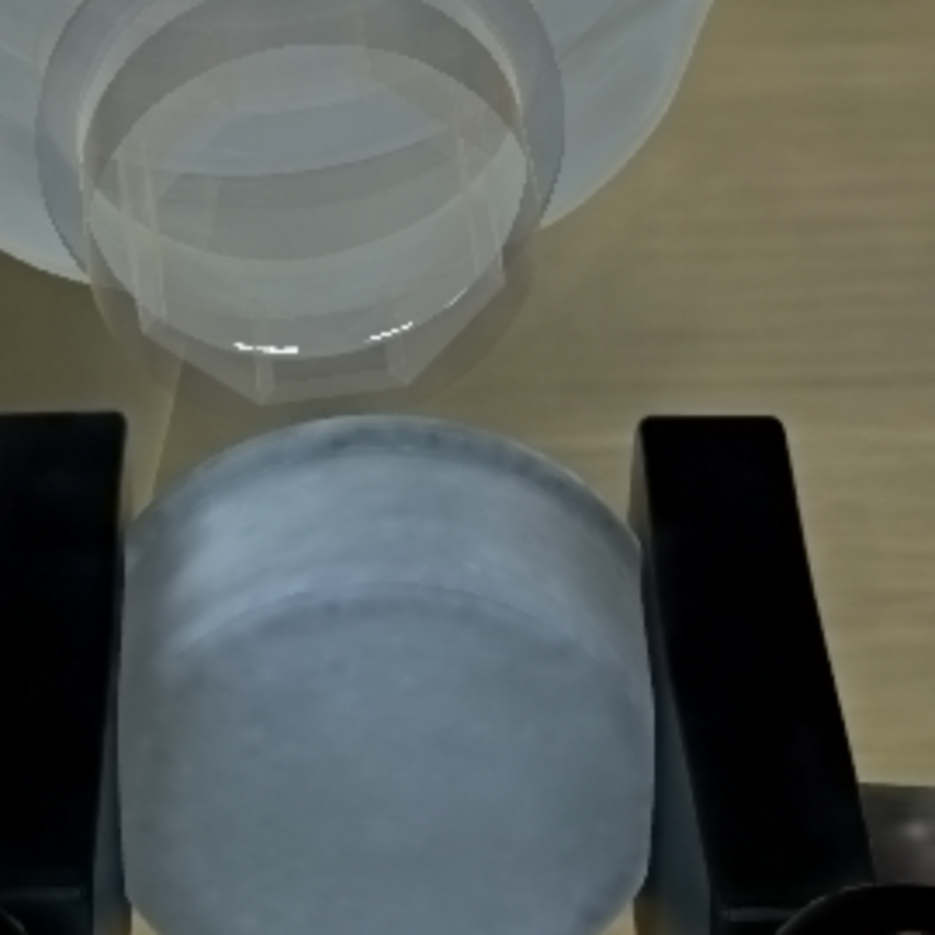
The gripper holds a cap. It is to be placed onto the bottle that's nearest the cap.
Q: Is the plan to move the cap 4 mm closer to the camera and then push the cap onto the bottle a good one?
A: Not yet. Swing the cap's tail end 3° right and 4° farther from the camera, pivoting on its leading end. Then make that move, and push it straight on.

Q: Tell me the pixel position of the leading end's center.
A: (375, 663)

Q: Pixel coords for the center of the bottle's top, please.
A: (314, 246)

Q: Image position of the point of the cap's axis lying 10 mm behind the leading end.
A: (380, 787)

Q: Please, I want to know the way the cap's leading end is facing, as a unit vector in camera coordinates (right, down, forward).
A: [0.04, -0.55, 0.84]

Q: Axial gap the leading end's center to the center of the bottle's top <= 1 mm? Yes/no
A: No

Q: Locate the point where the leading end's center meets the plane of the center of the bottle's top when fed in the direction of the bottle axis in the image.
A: (328, 312)

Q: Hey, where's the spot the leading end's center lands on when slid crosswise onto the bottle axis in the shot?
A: (359, 593)

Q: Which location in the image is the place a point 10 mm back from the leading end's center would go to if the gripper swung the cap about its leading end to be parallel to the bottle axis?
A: (392, 798)
